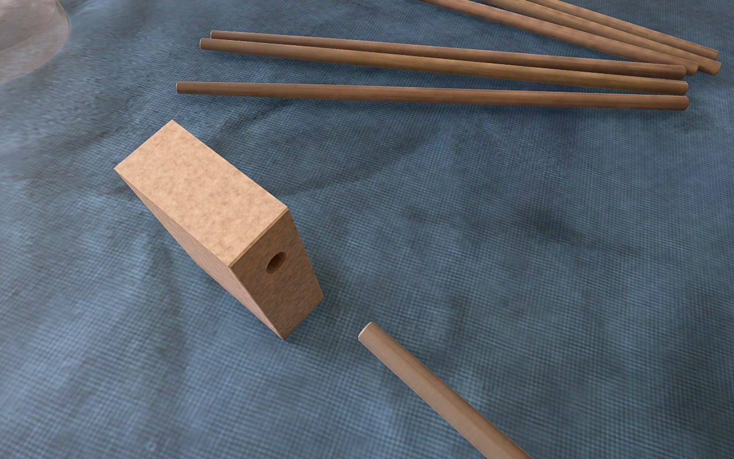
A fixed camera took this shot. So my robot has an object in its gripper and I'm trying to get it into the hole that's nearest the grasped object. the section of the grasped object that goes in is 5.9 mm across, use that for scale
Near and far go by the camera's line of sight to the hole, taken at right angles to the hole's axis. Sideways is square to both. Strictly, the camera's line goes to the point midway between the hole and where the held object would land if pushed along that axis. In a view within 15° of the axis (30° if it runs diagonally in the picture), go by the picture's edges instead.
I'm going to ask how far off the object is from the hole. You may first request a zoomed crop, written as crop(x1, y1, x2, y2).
crop(210, 139, 530, 459)
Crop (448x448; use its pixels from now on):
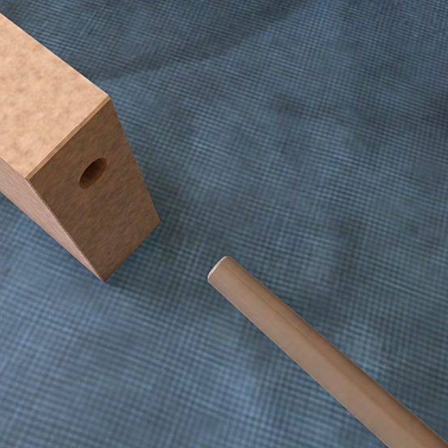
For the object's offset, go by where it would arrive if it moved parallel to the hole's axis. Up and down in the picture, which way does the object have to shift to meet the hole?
Down
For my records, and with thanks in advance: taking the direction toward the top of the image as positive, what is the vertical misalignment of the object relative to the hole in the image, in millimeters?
+1 mm
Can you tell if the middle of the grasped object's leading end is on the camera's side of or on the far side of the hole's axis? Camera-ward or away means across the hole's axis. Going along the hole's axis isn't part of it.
camera's side
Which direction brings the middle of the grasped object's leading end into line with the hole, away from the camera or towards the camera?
away
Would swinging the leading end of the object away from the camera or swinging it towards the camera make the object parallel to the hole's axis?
away
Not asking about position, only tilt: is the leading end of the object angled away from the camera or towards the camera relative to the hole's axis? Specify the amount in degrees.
towards, 6°
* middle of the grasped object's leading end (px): (216, 266)
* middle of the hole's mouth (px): (93, 173)
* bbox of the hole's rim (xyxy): [79, 157, 106, 188]
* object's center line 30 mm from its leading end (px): (371, 403)
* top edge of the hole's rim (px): (105, 158)
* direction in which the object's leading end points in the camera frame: [-0.75, -0.62, 0.24]
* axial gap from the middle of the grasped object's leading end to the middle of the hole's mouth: 29 mm
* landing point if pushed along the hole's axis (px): (83, 159)
